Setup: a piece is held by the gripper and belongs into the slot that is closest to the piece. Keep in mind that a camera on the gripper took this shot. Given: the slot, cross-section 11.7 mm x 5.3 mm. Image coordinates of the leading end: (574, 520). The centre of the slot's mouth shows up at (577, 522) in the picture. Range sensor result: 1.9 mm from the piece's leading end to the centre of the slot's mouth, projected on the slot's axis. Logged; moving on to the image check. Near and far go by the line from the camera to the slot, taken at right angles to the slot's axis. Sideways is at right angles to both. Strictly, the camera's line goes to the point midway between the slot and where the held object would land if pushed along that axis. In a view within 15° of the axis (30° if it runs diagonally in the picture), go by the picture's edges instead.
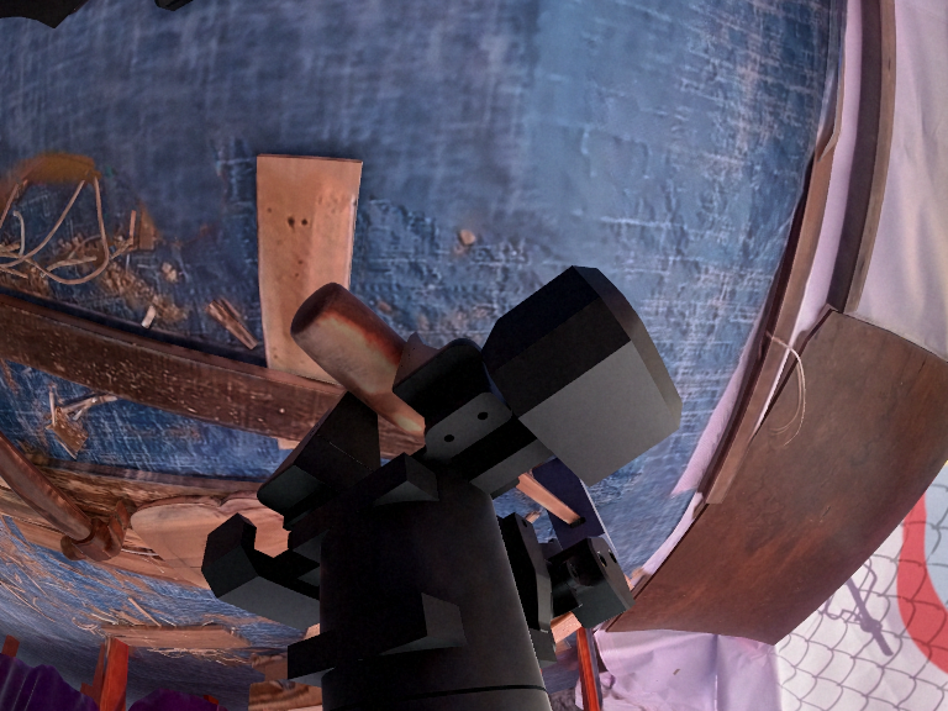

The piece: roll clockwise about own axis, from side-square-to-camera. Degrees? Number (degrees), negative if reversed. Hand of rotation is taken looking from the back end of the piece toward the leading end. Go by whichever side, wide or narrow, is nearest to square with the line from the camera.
24
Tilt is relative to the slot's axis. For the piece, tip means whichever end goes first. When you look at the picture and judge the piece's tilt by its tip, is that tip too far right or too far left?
The tip is too far right.
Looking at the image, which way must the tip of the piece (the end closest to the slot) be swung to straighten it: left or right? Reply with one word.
left
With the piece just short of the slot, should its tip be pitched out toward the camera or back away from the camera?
Out toward the camera
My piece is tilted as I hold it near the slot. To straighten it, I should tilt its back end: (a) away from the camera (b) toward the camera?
a
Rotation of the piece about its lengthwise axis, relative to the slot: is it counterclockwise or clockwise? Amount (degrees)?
0 deg
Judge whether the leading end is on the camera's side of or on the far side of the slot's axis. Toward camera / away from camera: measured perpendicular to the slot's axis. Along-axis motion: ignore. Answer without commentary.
far side
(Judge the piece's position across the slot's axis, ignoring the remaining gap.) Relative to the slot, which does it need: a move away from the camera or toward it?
toward
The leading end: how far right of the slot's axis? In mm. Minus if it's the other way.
-1
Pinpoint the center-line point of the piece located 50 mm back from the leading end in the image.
(545, 497)
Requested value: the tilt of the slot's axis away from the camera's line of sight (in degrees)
31 deg
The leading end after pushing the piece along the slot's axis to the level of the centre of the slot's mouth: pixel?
(575, 521)
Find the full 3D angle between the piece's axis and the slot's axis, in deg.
9 deg
